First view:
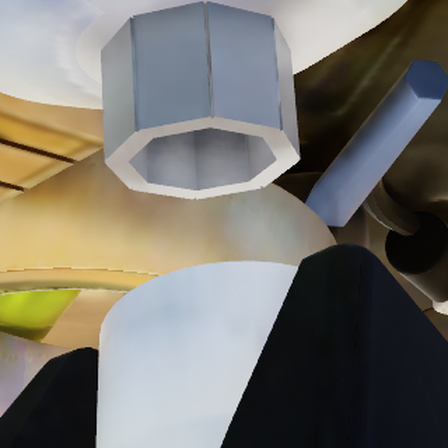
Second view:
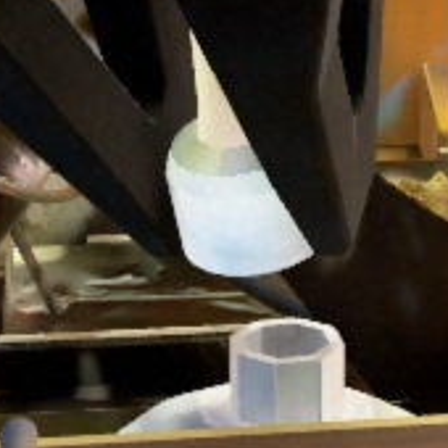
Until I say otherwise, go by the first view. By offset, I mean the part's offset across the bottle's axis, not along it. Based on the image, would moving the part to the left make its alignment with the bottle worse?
No
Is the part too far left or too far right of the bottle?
right
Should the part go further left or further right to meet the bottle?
left
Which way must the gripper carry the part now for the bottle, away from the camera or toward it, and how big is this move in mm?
Away from the camera, 2 mm.
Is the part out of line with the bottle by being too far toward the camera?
Yes
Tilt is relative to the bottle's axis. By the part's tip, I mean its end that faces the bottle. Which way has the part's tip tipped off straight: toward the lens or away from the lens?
Away from the lens, by 15°.
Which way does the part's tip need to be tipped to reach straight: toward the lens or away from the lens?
Toward the lens, by 15°.
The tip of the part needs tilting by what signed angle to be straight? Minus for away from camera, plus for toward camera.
+15°
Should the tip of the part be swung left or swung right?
It should be swung left.
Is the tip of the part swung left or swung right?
It's swung right.
